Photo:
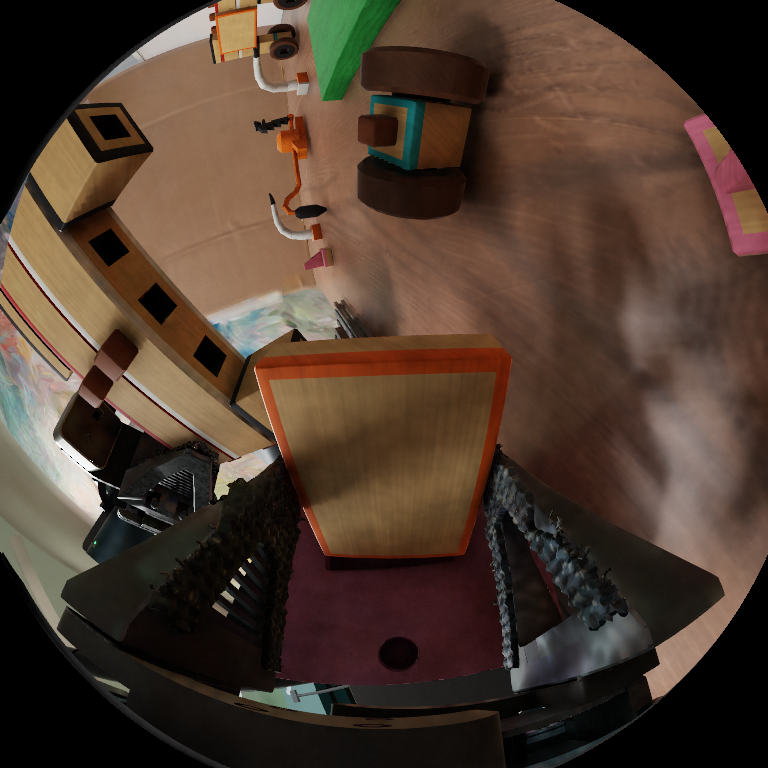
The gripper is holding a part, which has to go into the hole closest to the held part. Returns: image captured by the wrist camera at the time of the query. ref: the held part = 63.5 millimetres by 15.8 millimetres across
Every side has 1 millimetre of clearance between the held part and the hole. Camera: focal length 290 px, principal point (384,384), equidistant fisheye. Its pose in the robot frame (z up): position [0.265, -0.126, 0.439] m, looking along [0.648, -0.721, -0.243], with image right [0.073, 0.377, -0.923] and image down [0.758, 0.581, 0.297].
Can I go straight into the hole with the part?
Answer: No. Tilt the part's rear end 2° left and 11° to the near side, pivoting on its leading end. Twist it 5° counterclockwise, as seen from its rear end. Shift the part 3 mm left. Then guide it straight in.
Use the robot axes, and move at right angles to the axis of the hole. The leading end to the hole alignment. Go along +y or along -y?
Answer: -y
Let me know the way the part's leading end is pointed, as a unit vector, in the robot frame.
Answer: [0.98, 0.17, 0.08]
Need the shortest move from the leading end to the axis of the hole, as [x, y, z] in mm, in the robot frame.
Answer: [0.0, -1.0, 2.4]
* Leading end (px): (394,544)
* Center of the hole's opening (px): (390,551)
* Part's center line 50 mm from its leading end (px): (389,473)
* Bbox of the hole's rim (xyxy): [325, 528, 458, 570]
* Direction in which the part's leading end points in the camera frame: [0.06, 0.87, 0.49]
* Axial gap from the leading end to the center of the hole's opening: 12 mm
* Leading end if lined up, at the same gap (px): (388,544)
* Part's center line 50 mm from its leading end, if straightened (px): (387,497)
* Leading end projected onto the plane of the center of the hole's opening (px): (395,551)
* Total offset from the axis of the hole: 3 mm
